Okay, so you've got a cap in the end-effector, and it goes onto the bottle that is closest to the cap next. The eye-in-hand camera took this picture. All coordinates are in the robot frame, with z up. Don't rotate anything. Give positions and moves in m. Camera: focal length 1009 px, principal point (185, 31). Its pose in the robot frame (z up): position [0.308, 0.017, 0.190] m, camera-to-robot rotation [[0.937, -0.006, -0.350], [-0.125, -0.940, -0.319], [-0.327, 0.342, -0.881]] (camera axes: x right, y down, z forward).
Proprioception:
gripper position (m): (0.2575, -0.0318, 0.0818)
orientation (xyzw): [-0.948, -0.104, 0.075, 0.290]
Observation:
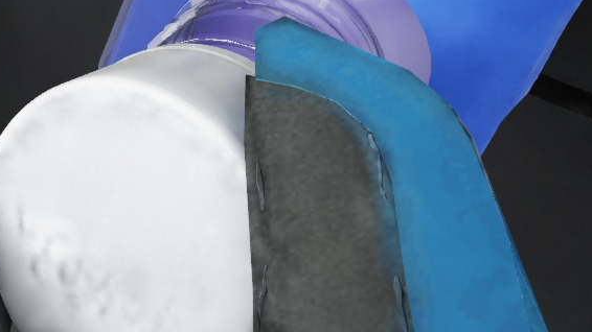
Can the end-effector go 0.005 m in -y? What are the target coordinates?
(0.2575, -0.0368, 0.0818)
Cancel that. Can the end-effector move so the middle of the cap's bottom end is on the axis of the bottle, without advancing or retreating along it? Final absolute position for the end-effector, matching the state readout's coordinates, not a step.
(0.2589, -0.0294, 0.0818)
